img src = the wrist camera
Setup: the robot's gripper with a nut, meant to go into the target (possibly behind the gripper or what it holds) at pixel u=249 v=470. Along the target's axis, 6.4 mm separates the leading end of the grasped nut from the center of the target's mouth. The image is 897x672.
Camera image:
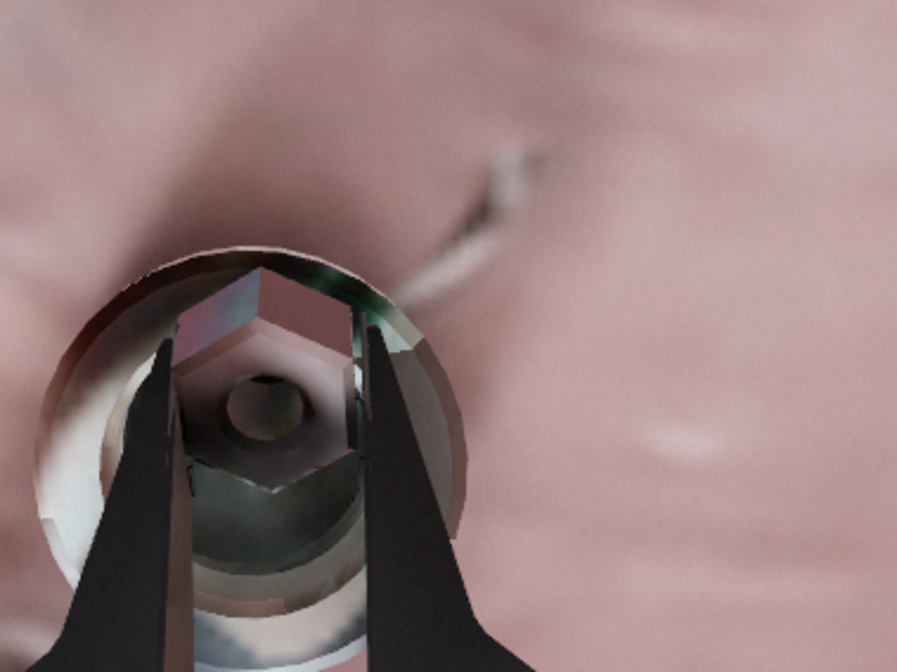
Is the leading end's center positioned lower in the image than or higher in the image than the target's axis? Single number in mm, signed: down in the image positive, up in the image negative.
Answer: -11
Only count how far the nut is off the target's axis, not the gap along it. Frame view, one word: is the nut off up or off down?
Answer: up
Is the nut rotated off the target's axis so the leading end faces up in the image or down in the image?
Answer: Up
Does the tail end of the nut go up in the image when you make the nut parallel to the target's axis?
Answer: Yes
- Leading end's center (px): (268, 348)
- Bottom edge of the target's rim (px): (249, 615)
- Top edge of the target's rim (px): (249, 323)
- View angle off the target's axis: 11°
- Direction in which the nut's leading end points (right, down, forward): [0.06, -0.44, 0.90]
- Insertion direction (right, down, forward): [0.05, -0.04, 1.00]
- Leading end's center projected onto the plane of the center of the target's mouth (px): (269, 340)
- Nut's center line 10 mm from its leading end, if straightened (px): (267, 362)
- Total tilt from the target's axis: 24°
